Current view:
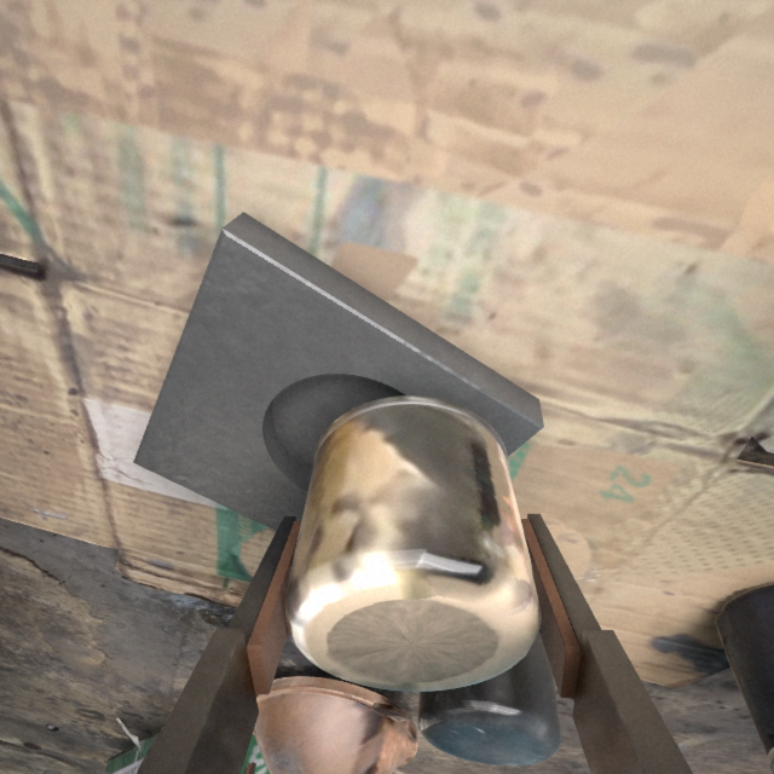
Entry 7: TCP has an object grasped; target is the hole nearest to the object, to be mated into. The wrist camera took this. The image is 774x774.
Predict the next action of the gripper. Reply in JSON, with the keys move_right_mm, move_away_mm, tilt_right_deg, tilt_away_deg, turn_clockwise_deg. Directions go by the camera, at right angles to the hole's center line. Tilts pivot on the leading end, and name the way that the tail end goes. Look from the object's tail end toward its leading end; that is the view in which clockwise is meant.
{"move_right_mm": -23.1, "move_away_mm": 13.4, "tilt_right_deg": -6, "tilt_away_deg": 2, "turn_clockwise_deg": 0}
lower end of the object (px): (409,468)
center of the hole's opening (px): (351,448)
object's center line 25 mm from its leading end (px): (410,527)
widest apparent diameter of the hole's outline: 183 px
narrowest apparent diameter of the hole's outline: 129 px
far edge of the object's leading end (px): (393,527)
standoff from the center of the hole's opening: 16.2 mm
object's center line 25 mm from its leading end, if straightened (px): (401,527)
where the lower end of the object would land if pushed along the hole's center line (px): (414,437)
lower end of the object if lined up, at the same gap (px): (341,479)
